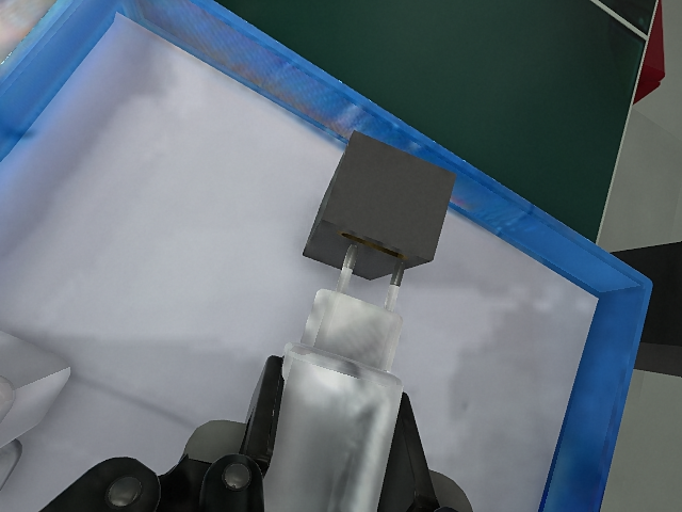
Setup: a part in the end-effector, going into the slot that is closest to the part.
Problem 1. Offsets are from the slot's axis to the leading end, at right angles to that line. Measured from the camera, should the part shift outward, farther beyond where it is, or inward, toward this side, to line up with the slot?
Inward

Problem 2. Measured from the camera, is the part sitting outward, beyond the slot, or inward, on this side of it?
Outward

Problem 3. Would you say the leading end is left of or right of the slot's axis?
right

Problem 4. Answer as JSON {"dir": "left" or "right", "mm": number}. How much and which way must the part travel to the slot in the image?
{"dir": "left", "mm": 2.6}

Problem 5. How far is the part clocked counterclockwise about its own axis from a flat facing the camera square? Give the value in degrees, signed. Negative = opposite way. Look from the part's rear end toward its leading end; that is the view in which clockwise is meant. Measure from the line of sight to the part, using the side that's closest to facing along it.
-13.1

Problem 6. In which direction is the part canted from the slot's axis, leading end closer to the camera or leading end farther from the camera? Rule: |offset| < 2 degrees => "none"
none

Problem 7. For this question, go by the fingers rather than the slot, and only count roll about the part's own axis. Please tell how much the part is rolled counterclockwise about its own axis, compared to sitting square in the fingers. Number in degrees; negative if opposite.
+3.2
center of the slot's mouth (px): (373, 245)
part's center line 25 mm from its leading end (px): (358, 319)
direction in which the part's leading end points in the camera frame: [0.30, -0.93, 0.23]
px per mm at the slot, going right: 2.9
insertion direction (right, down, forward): [0.31, -0.92, 0.21]
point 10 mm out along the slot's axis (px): (364, 272)

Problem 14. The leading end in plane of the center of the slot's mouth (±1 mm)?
yes
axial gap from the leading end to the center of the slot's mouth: 0.5 mm
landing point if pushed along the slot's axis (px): (378, 252)
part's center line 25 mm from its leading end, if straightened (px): (357, 319)
